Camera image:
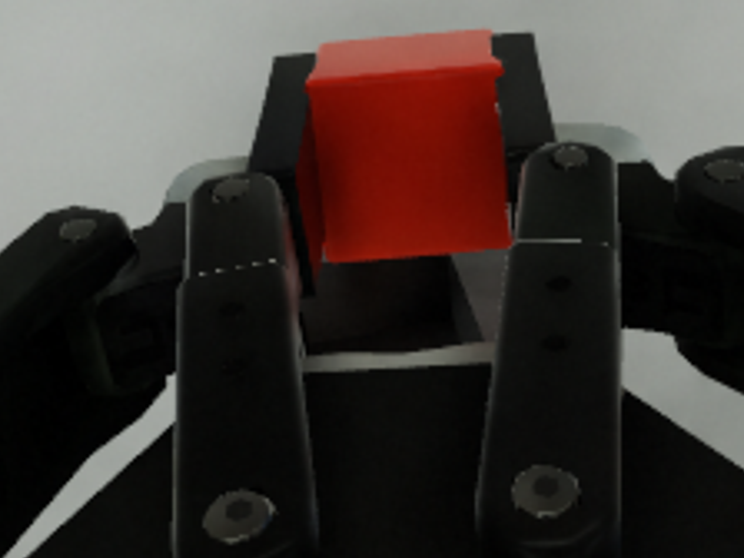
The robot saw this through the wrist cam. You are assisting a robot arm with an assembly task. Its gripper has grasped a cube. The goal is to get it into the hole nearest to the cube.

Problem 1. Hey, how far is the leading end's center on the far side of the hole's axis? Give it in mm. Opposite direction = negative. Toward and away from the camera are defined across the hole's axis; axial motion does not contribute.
-8
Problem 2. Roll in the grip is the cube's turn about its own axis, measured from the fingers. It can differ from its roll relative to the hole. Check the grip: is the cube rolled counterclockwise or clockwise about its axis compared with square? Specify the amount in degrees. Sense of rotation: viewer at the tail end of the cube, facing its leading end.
1° counterclockwise
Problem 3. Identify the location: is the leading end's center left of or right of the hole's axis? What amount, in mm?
11 mm right
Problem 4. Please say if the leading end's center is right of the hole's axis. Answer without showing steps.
Yes
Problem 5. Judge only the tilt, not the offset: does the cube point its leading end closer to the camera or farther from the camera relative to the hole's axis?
Closer
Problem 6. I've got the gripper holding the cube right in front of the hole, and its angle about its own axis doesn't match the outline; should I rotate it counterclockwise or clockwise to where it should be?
Rotate it 10° counterclockwise.
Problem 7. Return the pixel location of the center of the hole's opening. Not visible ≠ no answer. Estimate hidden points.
(364, 307)
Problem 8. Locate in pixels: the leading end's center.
(421, 226)
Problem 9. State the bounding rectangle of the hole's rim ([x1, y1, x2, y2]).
[256, 240, 487, 386]
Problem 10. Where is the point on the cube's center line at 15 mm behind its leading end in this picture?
(413, 138)
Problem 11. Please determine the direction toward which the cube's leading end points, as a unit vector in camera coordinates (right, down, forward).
[0.10, 0.97, 0.22]
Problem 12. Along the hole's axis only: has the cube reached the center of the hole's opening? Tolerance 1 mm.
No
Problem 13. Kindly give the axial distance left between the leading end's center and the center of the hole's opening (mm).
19
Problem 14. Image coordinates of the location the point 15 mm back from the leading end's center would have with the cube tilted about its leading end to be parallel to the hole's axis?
(413, 144)
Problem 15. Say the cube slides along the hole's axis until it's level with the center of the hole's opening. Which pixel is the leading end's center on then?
(431, 323)
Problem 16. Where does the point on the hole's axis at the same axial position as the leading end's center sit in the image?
(352, 212)
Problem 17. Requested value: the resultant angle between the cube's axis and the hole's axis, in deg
10
